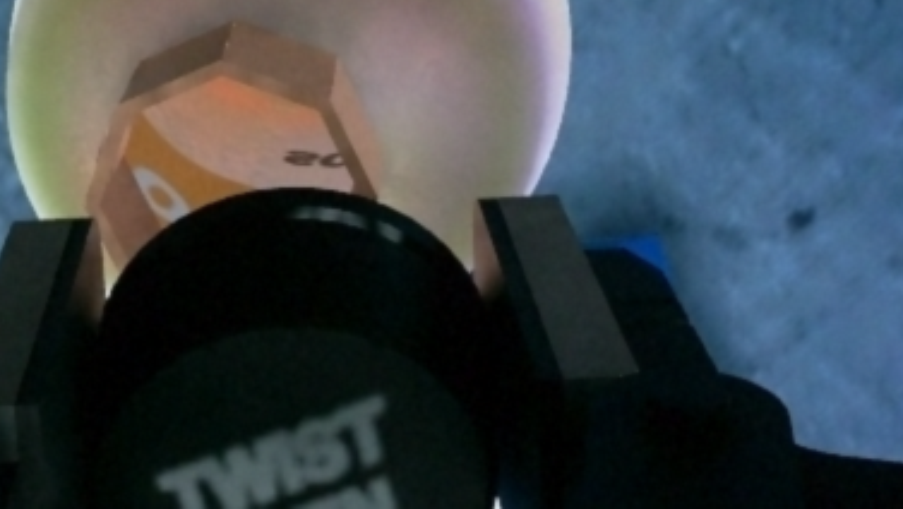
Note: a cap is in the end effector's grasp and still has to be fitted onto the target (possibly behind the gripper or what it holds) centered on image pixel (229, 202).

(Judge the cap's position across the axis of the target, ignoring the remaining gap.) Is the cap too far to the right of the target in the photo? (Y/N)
Y

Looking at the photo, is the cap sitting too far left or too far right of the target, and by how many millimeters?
Too far right, 8.4 mm

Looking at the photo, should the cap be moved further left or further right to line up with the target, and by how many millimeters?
Further left, 8.4 mm

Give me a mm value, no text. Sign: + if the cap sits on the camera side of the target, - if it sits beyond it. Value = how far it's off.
-4.4

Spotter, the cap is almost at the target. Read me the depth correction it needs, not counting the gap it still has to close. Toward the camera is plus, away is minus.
+4.4 mm

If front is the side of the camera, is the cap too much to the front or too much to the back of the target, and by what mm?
Too much to the back, 4.4 mm.

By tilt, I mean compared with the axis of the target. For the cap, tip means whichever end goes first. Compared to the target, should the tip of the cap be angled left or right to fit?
Right.

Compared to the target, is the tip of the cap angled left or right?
Left.

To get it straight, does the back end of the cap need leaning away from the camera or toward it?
Toward the camera

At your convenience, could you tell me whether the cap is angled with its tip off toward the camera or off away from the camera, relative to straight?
Toward

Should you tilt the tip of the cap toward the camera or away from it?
away
